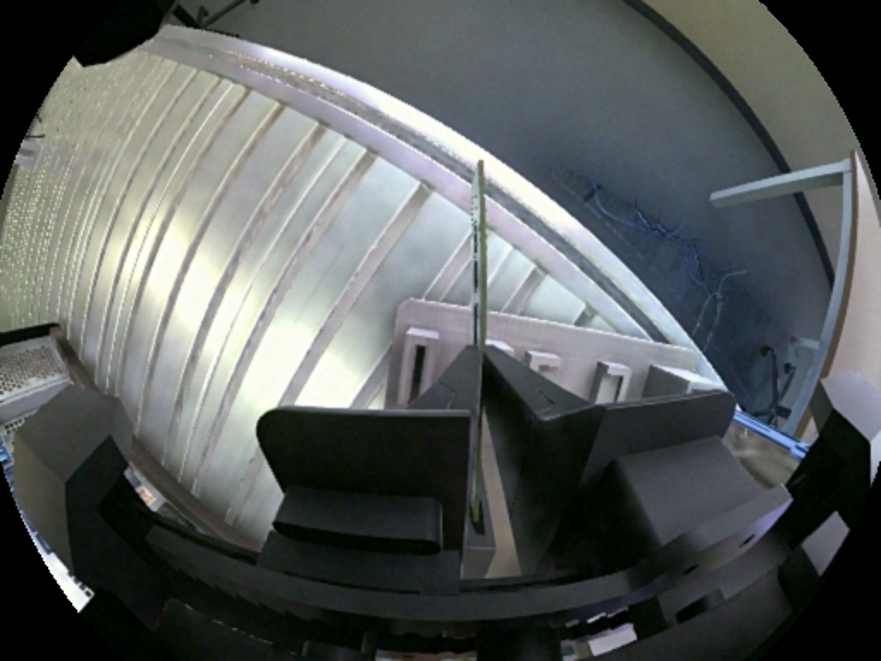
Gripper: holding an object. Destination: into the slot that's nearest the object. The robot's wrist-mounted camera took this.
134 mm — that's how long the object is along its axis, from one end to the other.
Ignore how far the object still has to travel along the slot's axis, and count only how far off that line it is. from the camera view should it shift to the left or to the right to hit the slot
to the right
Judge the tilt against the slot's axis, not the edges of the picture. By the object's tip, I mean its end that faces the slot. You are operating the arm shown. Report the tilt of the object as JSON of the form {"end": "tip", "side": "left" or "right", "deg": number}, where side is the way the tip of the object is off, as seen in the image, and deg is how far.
{"end": "tip", "side": "right", "deg": 8.8}
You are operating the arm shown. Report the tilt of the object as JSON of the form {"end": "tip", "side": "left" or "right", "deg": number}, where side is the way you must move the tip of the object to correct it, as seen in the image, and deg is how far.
{"end": "tip", "side": "left", "deg": 8.8}
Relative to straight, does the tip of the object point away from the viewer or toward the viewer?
away
